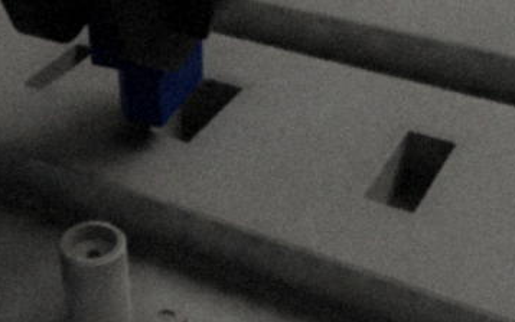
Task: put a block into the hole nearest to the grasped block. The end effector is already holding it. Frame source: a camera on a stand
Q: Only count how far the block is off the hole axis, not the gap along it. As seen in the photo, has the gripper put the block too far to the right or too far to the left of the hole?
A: It has put it too far to the left.
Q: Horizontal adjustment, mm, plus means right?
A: 4.7 mm
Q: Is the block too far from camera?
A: No
